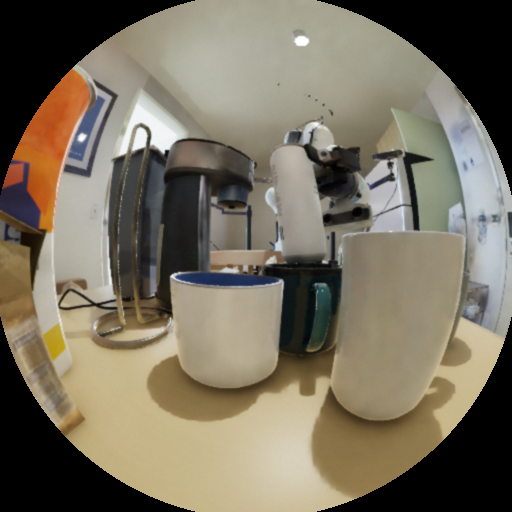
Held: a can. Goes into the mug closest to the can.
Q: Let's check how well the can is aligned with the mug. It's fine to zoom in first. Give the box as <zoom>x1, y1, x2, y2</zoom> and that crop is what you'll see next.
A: <zoom>240, 130, 430, 320</zoom>
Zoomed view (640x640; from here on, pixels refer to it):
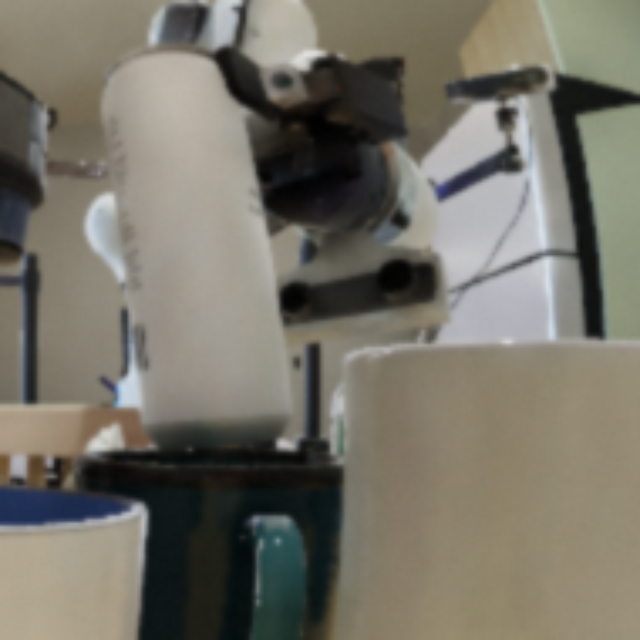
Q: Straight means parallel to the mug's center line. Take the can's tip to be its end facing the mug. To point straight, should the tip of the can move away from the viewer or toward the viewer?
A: away
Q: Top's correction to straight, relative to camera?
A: 2° toward the camera.
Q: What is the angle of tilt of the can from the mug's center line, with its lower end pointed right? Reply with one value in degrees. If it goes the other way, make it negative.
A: 5
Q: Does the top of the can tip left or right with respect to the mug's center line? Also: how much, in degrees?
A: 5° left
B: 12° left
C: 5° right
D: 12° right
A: A
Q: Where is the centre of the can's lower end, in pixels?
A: (219, 444)
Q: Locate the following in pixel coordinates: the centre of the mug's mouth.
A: (217, 456)
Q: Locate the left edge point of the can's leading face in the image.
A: (155, 449)
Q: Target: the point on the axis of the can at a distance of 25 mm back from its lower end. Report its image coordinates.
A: (213, 374)
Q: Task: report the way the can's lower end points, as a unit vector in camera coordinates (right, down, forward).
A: [0.08, 1.00, -0.02]
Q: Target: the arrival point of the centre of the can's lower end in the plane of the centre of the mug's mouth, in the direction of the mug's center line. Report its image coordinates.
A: (219, 456)
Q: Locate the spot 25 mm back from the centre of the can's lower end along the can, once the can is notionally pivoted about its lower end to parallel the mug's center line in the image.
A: (220, 374)
